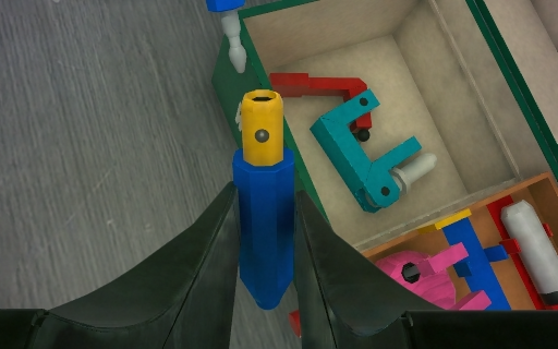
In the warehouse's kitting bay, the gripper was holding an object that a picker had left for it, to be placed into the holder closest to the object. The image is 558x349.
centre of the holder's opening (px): [262, 96]
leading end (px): [241, 72]
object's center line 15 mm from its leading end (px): [229, 15]
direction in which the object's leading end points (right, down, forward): [0.17, 0.85, 0.50]
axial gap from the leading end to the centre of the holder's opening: 5 mm
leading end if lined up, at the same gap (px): [261, 76]
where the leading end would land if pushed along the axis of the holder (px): [242, 92]
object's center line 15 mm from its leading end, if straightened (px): [237, 14]
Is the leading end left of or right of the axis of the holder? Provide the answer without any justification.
left
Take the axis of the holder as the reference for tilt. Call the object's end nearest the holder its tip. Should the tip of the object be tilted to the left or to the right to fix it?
The tip should be tilted to the left.
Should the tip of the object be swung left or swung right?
It should be swung left.
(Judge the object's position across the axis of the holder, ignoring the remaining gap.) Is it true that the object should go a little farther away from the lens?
No
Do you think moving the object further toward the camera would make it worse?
No
